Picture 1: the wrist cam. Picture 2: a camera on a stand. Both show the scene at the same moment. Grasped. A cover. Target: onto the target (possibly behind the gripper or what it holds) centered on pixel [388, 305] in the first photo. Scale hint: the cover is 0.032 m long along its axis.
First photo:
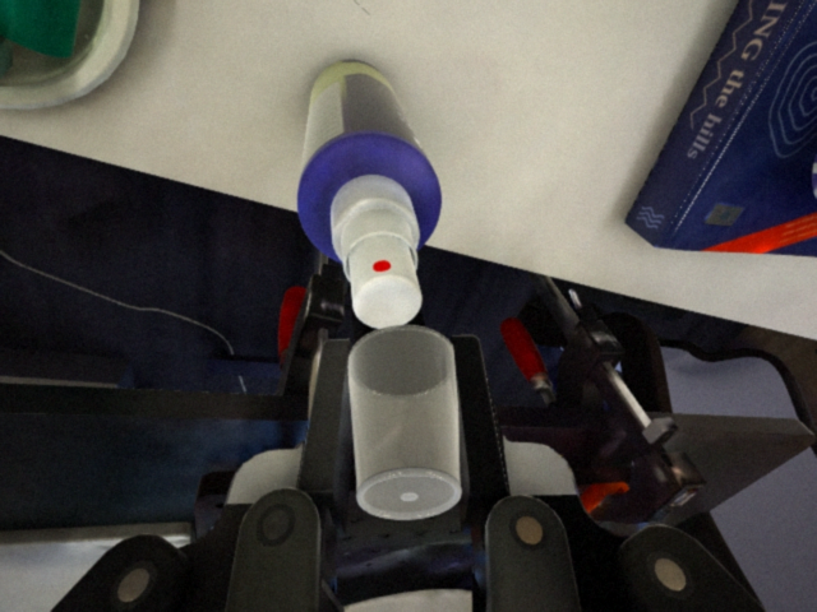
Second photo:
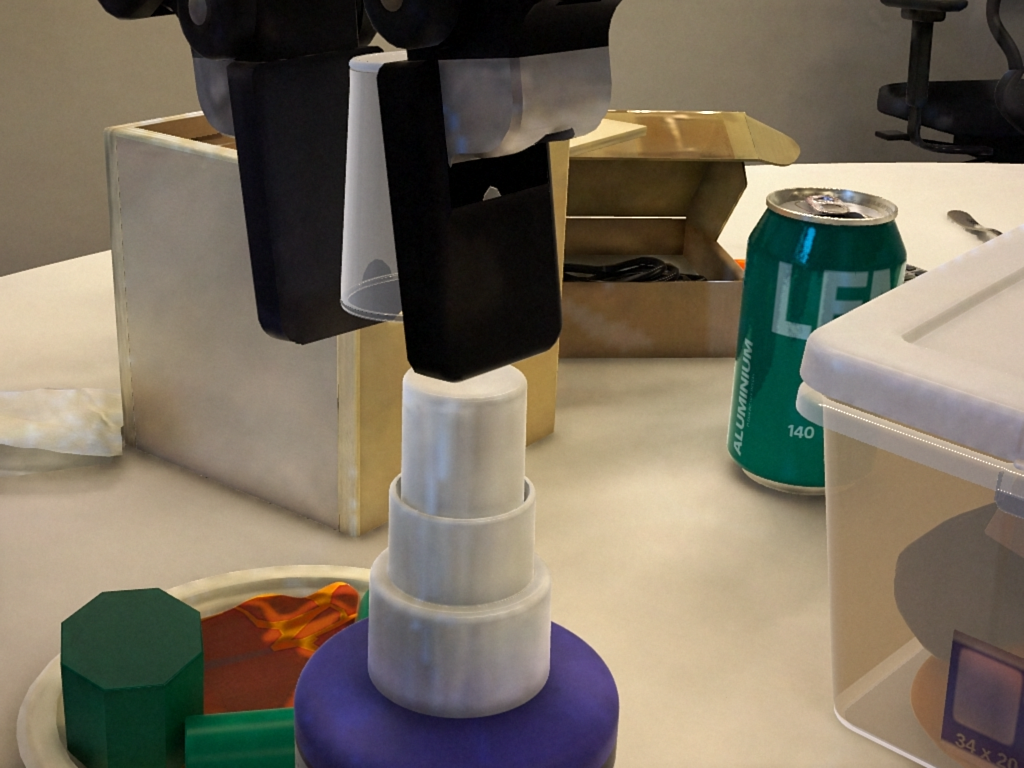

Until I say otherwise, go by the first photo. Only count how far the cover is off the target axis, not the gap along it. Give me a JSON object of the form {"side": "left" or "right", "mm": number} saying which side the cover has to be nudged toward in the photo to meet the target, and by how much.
{"side": "left", "mm": 1}
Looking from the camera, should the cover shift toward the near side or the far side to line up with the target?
Near side
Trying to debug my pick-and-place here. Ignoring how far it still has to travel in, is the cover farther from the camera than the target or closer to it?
Farther
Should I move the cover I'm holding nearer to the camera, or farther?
I should move it nearer.
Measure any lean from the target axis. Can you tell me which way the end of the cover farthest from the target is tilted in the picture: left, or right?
Left
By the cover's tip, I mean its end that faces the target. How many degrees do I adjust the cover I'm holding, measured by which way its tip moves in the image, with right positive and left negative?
-6°
